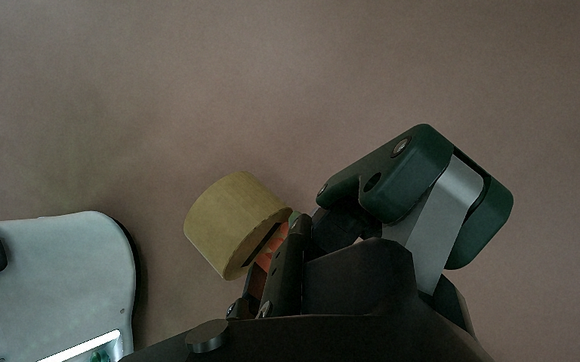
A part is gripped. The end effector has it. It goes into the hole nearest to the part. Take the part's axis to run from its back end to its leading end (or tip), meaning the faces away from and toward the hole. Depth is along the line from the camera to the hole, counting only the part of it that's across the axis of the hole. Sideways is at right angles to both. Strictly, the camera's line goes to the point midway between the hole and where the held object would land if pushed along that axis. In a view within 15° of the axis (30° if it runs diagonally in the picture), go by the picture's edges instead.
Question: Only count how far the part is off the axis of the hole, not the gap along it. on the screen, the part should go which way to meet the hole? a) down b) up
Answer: a
